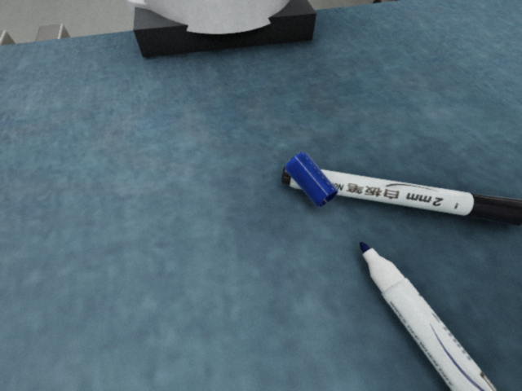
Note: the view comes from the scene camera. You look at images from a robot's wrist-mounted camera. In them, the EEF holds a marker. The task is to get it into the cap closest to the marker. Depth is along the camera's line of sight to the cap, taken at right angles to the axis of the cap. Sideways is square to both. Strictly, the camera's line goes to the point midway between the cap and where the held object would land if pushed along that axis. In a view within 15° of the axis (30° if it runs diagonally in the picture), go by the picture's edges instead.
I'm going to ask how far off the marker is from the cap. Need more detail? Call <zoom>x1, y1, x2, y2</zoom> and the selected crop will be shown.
<zoom>260, 150, 420, 310</zoom>
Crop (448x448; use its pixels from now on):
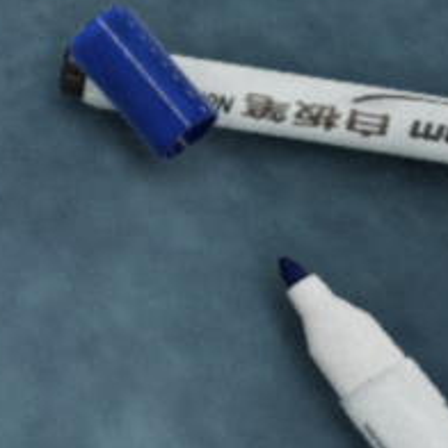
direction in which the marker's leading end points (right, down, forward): [-0.44, -0.74, 0.51]
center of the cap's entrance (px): [190, 137]
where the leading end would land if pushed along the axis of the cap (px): [184, 145]
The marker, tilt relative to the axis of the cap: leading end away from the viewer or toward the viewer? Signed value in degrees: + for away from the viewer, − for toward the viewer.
+10
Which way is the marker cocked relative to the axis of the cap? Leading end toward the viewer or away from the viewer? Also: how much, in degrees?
away, 10 degrees
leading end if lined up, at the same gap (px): [288, 252]
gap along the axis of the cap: 29 mm
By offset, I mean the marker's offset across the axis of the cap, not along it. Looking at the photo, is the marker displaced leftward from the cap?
Yes
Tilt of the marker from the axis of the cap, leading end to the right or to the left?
right
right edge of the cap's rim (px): [215, 117]
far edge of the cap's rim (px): [194, 142]
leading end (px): [281, 258]
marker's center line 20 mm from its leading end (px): [351, 349]
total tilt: 11 degrees
